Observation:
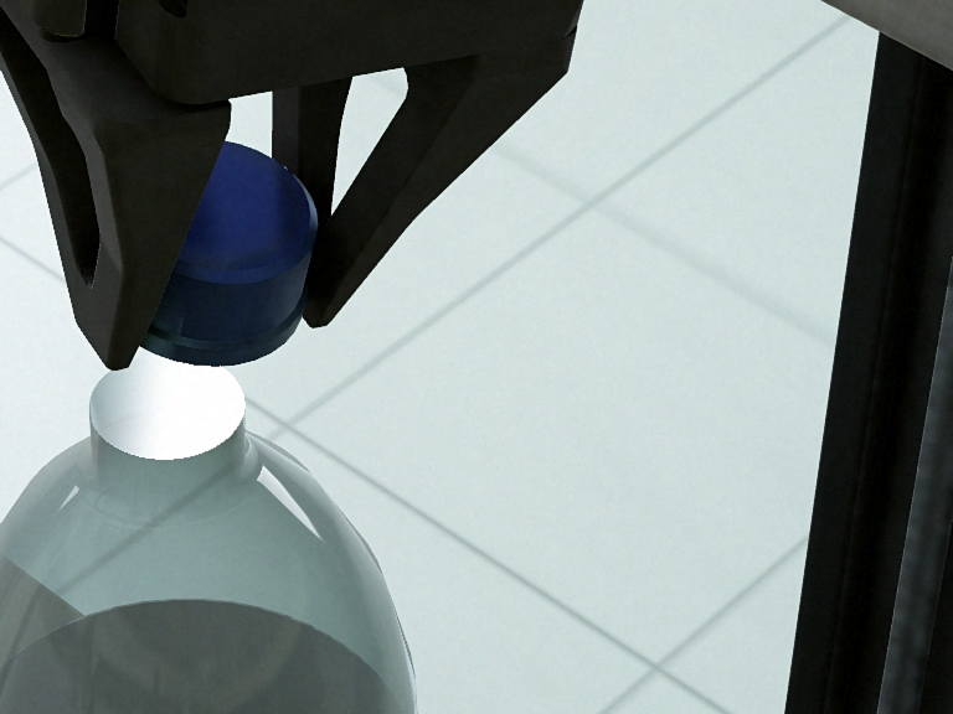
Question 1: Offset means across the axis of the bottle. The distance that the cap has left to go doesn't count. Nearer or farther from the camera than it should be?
farther
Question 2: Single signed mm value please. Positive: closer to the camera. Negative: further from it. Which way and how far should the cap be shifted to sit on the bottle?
10.5
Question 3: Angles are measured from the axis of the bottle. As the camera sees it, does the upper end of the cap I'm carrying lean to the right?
Yes
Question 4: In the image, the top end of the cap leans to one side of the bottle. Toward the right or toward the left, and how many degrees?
Toward the right, 10°
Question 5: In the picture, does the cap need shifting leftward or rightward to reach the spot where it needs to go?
It needs shifting leftward.
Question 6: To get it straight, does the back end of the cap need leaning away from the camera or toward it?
Away from the camera
